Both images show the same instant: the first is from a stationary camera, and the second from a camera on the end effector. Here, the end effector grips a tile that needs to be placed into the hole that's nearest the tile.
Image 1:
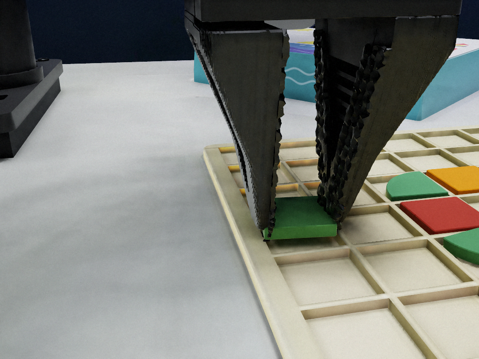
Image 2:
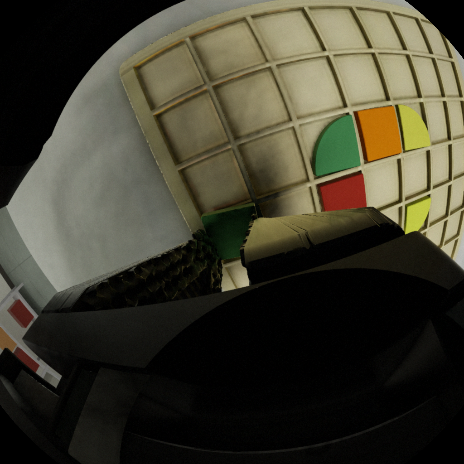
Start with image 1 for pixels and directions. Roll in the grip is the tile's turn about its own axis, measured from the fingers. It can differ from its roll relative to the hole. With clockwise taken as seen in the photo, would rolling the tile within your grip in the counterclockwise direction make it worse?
No
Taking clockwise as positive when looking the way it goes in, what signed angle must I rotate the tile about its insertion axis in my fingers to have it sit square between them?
-5°
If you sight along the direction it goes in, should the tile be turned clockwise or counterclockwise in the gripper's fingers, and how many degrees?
Counterclockwise, 5 degrees
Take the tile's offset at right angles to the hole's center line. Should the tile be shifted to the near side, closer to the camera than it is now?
Yes
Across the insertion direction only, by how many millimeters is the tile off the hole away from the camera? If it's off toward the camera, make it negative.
+4.5 mm
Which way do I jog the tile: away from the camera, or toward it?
toward
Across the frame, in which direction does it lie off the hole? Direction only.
left
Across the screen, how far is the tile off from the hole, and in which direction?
1.4 mm to the left
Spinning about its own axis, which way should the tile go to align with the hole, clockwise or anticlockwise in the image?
It should go anticlockwise.
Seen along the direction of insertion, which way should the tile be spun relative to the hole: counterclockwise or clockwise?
It should be spun counterclockwise.
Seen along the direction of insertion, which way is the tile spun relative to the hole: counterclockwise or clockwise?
It's spun clockwise.
